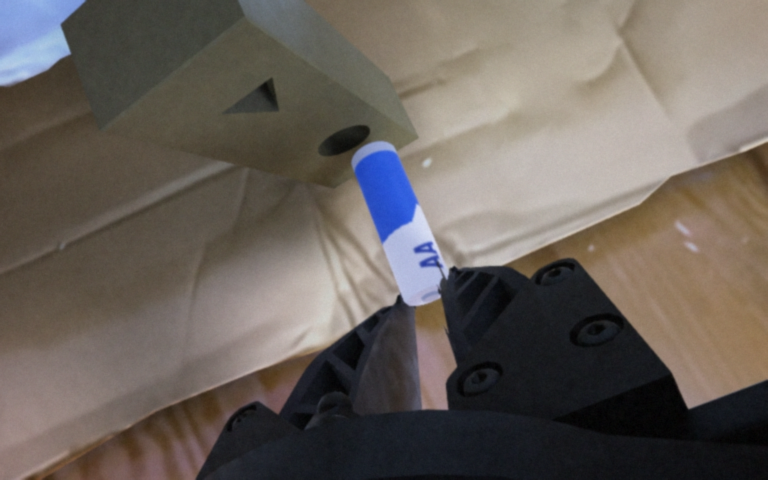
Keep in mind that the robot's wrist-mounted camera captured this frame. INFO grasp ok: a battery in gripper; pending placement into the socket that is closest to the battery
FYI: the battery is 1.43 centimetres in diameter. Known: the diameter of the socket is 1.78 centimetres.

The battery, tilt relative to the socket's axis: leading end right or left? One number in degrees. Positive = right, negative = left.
+3

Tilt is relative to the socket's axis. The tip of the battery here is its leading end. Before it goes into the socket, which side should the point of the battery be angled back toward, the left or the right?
It should be angled back toward the left.

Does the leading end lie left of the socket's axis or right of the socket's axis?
right

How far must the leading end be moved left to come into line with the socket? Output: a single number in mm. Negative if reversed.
+6.2
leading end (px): (372, 154)

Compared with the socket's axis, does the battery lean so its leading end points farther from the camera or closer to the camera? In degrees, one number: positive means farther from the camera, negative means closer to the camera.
+15

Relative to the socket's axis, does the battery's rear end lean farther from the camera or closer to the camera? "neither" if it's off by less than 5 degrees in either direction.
closer
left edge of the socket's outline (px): (318, 153)
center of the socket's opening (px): (344, 141)
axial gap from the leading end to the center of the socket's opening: 8.0 mm
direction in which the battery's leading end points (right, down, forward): [-0.33, -0.85, 0.42]
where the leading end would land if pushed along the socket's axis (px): (362, 132)
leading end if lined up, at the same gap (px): (354, 163)
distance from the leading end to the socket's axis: 6.2 mm
